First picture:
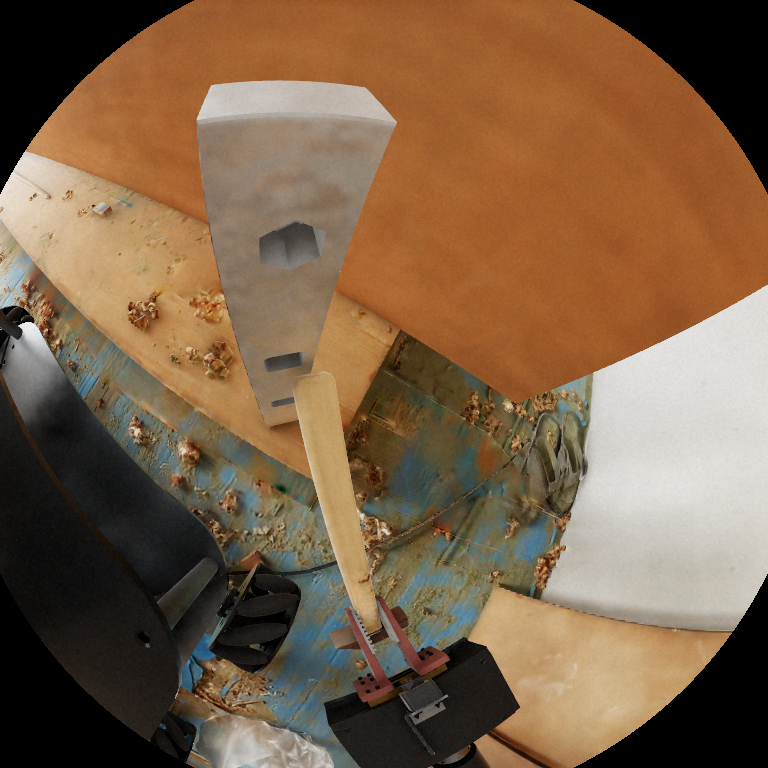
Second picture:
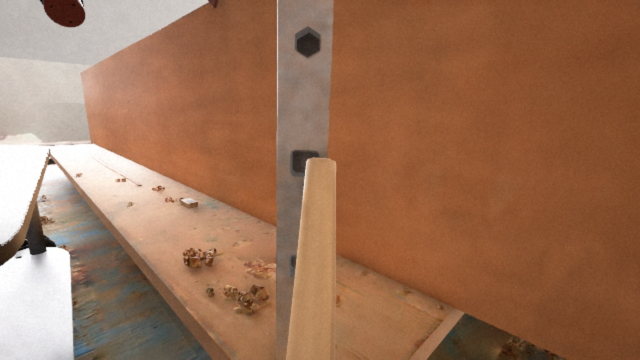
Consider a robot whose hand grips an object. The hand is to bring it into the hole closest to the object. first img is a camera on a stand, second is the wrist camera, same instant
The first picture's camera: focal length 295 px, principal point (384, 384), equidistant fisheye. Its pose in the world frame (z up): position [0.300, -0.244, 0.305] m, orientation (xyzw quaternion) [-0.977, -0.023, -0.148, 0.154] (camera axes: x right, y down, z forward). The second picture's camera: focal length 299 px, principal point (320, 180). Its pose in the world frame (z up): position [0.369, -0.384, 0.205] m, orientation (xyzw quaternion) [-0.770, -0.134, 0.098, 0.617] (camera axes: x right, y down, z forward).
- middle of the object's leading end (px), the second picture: (320, 167)
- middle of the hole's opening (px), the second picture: (304, 163)
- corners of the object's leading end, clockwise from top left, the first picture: (290, 376), (324, 369), (334, 373), (297, 381)
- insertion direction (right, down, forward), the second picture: [0.02, -0.22, 0.98]
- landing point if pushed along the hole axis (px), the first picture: (307, 358)
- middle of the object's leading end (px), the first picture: (311, 375)
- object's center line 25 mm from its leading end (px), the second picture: (319, 192)

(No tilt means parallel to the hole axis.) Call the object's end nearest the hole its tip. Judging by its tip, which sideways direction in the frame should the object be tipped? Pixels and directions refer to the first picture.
Left
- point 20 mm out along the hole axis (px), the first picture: (293, 401)

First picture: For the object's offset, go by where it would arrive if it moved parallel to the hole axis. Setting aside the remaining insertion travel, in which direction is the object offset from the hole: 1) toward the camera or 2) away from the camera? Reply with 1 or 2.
2
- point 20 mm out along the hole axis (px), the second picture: (302, 169)
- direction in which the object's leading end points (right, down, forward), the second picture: [0.03, -0.65, 0.76]
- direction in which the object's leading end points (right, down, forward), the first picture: [-0.11, -0.96, -0.24]
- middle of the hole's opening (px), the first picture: (284, 362)
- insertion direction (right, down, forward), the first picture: [-0.30, -0.93, 0.21]
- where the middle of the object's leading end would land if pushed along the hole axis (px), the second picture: (320, 164)

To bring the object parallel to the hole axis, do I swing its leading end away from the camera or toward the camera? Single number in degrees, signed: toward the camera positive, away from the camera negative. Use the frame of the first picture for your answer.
-27.6

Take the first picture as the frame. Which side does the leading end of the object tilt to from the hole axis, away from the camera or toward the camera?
toward
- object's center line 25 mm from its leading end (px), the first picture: (320, 423)

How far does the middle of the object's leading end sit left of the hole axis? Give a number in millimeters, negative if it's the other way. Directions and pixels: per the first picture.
-11.4

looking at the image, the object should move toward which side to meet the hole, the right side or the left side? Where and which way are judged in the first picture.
the left side

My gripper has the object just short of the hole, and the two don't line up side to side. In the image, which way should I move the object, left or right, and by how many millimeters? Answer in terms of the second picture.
Left, 11.5 mm

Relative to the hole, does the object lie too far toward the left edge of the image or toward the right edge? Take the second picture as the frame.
It lies too far toward the right edge.
